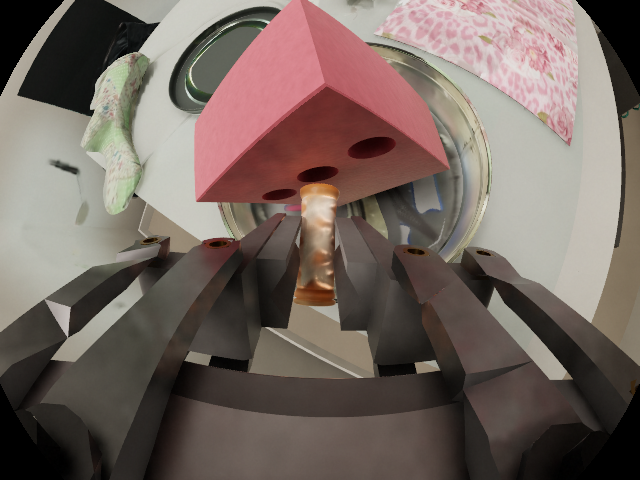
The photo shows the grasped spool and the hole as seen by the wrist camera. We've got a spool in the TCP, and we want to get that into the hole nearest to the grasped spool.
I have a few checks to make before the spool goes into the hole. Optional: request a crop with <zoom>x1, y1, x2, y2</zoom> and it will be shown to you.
<zoom>240, 120, 450, 330</zoom>
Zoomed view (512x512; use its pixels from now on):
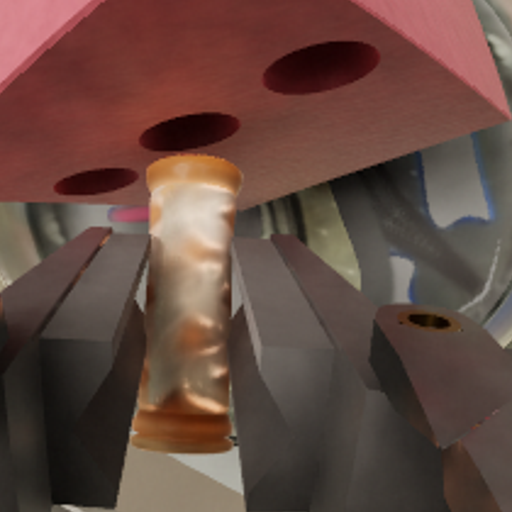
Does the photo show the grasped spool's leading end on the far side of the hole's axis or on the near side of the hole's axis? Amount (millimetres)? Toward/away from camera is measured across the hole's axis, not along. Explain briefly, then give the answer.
Leading end at [194, 171], hole at [189, 133]
Gap along the axis ≈ 6.0 mm
Pushed straight in, it lands at [189, 144]
Its miss has a component of 10.4 px to the far side
Scale that way ≈ 1.61 px/mm
Offset = 10.4 / 1.61 = 6.5 mm
Answer: 6.5 mm to the far side
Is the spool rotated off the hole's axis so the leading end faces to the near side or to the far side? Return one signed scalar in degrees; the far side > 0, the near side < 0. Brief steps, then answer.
If it were straight, the spool would be seen about 74° from end-on
It's seen about 69° from end-on
Its back end leans 74 - 69 = 5° to the near side, so its leading end points to the far side
Answer: 5
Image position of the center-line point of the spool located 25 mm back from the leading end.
[188, 292]
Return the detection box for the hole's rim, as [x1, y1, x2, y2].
[138, 112, 240, 151]
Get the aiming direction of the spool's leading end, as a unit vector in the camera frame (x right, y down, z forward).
[0.05, -0.99, 0.15]
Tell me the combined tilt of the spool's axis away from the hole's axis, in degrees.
13
